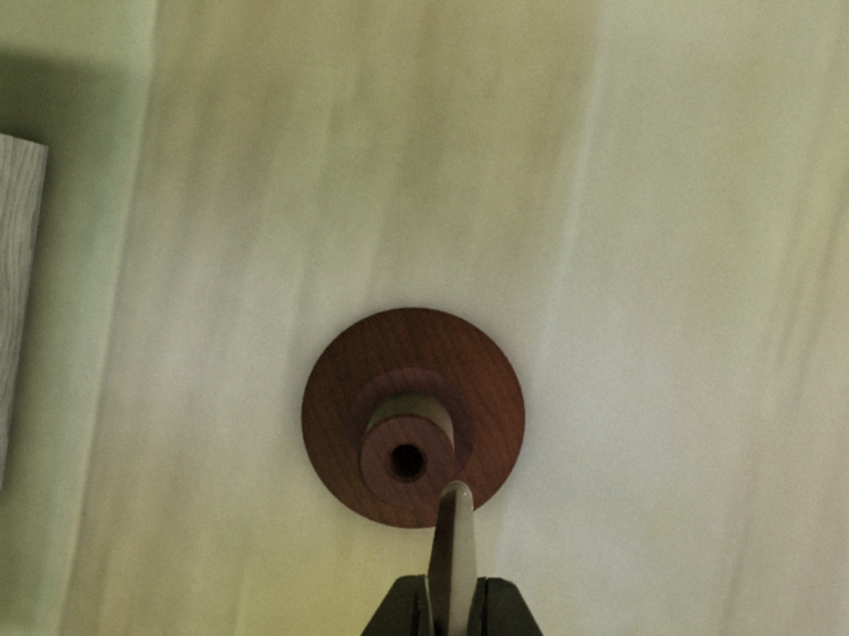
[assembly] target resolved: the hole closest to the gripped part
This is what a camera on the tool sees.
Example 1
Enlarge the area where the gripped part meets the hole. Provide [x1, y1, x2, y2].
[350, 370, 600, 620]
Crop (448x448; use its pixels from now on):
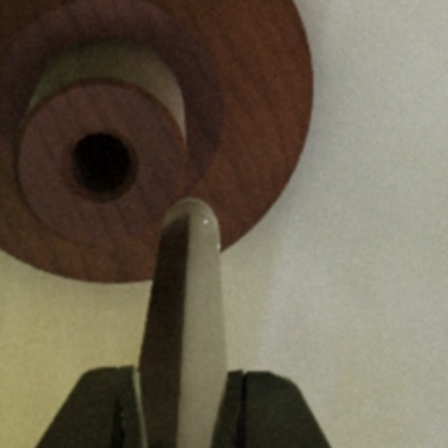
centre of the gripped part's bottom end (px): (190, 221)
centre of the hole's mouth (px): (99, 164)
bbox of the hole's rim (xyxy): [64, 130, 134, 198]
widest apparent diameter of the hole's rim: 70 px
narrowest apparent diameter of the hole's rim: 68 px
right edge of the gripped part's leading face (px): (215, 221)
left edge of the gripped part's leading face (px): (166, 221)
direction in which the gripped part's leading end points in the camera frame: [0.04, 0.06, 1.00]
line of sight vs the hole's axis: 14°
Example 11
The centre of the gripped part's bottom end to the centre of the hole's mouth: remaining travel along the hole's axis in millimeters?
Can't tell exactly when looking along the axis: about 6 to 30 mm. A look from the side would help.
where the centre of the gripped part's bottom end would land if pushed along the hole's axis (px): (188, 190)
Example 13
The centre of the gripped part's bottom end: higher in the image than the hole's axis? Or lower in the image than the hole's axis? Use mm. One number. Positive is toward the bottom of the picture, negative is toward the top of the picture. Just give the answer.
3.8
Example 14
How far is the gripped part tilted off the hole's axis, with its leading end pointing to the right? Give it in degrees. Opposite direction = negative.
2
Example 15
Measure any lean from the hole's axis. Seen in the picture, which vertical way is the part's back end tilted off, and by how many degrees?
Up, 8°
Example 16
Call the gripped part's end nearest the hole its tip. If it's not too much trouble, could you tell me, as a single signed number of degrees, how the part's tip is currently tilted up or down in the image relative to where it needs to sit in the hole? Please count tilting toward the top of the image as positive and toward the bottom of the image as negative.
-8°
